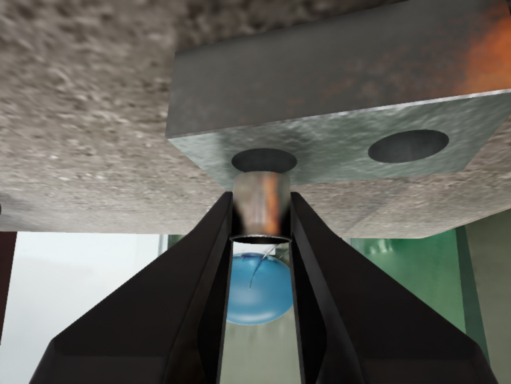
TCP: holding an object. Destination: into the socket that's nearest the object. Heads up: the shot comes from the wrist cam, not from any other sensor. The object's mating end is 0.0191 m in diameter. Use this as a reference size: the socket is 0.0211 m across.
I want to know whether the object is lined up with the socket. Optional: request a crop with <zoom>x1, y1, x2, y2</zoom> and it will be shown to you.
<zoom>200, 120, 370, 290</zoom>
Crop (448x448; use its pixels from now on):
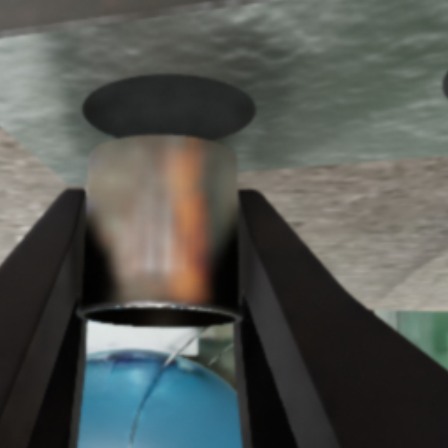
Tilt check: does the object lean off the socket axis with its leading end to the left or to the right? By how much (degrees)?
0 degrees
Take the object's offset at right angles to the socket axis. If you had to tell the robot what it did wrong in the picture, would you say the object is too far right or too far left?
I'd say it's too far left.
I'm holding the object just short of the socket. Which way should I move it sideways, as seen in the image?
Right.
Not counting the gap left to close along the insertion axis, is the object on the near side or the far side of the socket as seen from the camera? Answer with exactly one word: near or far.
far
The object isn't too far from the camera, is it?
Yes, it is.
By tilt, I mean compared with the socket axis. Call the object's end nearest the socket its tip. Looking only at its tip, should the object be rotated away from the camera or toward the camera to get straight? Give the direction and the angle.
Away from the camera, 3°
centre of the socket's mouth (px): (168, 113)
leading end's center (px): (163, 159)
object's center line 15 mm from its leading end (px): (160, 274)
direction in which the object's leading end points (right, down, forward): [0.03, -0.96, 0.27]
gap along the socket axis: 3.3 mm
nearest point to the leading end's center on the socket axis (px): (168, 138)
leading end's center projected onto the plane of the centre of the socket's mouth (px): (163, 135)
